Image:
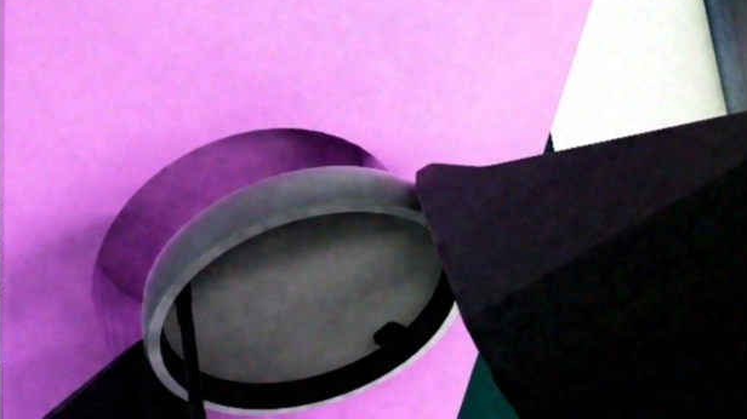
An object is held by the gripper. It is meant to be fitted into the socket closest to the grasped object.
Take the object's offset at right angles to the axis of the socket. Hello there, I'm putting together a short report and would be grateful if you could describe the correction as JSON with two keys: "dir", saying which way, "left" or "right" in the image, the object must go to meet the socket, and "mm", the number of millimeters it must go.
{"dir": "left", "mm": 5.4}
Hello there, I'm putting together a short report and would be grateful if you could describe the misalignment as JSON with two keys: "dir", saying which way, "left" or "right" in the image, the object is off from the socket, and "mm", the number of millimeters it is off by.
{"dir": "right", "mm": 5.4}
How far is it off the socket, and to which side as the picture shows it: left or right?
5.4 mm to the right
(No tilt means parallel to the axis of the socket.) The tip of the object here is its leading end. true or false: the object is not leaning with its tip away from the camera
true
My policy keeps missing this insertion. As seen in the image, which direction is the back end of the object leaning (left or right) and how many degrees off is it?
Left, 7.0 degrees
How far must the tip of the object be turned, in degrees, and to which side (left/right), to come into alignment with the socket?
7.0 degrees, left
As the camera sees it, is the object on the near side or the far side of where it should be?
the near side
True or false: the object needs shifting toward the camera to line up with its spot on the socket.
False
